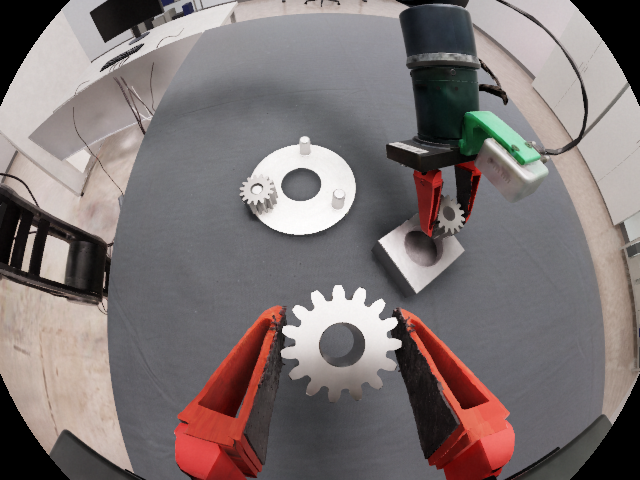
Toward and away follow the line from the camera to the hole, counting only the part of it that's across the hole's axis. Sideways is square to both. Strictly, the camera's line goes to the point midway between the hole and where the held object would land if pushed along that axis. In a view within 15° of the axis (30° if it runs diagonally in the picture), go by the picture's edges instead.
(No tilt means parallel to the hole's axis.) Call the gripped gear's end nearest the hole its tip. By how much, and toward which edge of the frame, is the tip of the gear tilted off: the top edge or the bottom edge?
7° toward the top edge
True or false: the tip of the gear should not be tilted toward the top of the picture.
True
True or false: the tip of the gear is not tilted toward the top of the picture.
False
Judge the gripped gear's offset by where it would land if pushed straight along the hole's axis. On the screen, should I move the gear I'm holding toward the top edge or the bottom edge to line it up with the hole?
bottom
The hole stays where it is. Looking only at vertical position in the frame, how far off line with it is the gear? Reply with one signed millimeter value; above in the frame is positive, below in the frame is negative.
+10.3 mm
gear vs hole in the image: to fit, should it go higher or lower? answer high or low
low
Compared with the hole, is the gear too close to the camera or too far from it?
Too far
